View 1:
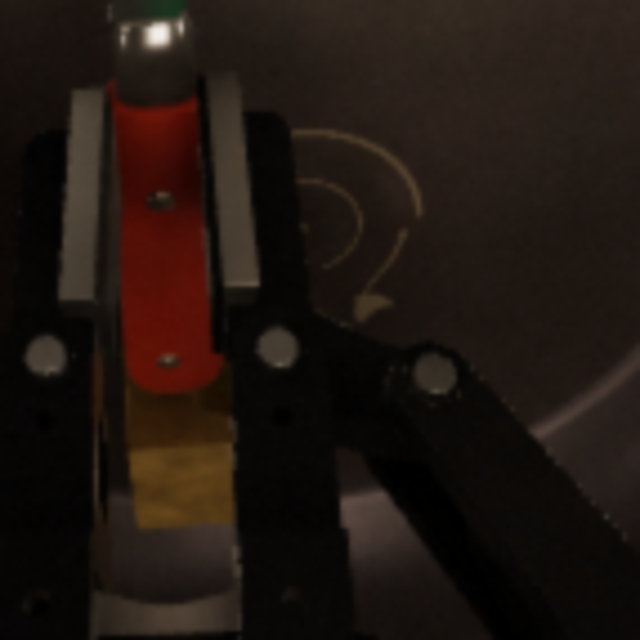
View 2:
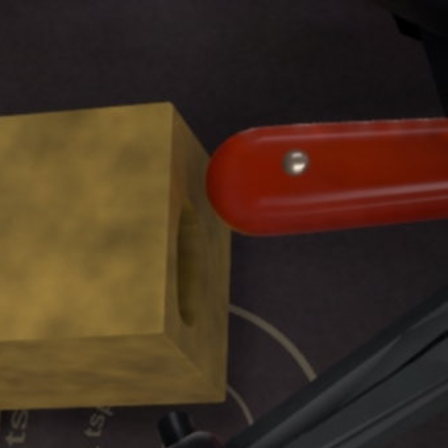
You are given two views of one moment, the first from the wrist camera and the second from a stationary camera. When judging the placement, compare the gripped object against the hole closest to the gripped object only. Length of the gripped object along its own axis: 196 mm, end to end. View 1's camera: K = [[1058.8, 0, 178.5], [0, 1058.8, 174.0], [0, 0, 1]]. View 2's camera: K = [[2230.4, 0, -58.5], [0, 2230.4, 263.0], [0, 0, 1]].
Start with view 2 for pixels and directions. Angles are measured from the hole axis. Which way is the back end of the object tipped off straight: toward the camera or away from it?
The back end is tipped away from the camera.
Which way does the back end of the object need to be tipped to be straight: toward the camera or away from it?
The back end needs to be tipped toward the camera.
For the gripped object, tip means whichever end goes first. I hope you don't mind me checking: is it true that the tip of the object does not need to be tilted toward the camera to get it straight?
Yes
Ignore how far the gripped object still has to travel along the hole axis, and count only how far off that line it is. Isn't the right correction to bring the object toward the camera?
Yes
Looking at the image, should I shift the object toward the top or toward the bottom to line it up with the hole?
Shift it toward the bottom of the image.
